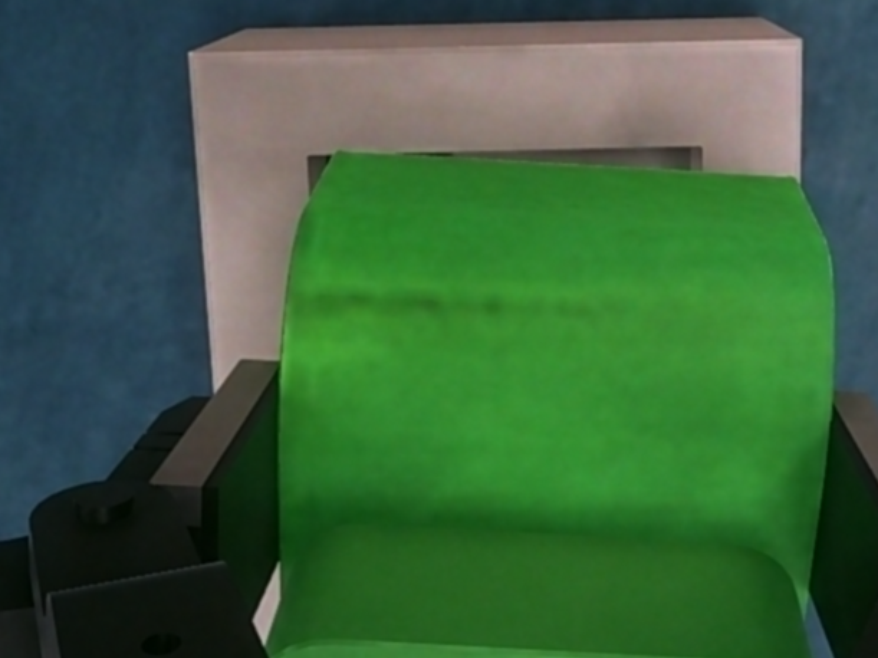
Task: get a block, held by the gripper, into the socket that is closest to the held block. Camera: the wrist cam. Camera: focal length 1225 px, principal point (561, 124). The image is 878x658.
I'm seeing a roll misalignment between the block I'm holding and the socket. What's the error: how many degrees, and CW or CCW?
5° CW

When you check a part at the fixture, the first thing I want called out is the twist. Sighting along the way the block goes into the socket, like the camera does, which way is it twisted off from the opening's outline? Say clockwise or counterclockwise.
clockwise

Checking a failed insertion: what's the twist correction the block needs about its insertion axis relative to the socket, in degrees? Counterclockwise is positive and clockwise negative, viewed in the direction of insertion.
5°

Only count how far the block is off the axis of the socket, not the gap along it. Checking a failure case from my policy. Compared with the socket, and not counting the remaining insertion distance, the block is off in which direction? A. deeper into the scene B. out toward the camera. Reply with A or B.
B

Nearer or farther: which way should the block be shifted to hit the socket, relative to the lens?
Farther

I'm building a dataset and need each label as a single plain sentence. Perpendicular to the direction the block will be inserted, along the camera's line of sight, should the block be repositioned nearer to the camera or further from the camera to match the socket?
It should be repositioned further from the camera.

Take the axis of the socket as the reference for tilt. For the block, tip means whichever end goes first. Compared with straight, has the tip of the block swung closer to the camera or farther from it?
closer

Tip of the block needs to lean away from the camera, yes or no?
Yes

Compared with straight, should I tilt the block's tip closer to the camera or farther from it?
Farther from the camera.

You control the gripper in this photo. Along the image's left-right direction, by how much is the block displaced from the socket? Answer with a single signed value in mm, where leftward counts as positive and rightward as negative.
-6.7 mm

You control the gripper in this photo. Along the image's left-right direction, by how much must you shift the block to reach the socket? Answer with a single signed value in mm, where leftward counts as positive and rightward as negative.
+6.7 mm

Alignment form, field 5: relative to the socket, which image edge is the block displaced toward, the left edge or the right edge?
Right edge
